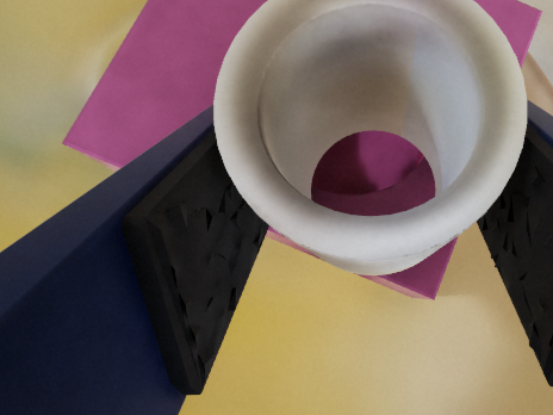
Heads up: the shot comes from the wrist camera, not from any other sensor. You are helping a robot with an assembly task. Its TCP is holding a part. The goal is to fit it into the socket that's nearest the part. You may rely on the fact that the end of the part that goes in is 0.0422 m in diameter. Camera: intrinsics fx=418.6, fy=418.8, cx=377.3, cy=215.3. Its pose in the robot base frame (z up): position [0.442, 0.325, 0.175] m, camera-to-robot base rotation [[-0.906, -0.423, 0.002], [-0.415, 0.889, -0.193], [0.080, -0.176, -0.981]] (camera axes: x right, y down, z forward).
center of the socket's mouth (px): (350, 109)
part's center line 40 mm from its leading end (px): (371, 123)
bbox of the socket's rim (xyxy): [261, 30, 436, 194]
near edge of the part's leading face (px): (363, 275)
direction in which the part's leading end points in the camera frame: [0.00, 0.19, 0.98]
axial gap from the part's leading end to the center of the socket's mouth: 3 mm
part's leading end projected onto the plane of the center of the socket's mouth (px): (372, 192)
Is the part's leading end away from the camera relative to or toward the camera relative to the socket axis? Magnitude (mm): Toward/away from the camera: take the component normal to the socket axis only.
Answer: toward, 21 mm
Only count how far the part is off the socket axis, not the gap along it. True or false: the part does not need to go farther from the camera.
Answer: False
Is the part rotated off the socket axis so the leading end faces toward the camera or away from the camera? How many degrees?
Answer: toward, 0.1°
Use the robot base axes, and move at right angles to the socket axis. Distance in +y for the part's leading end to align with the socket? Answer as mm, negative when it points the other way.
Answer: -18
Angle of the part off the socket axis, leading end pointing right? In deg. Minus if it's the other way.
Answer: 4.4
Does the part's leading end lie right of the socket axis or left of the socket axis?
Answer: right
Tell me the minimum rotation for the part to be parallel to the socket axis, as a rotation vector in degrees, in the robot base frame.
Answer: [1, -4, 0]
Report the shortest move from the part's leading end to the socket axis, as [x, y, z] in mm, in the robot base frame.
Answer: [14.6, -17.8, 0.0]
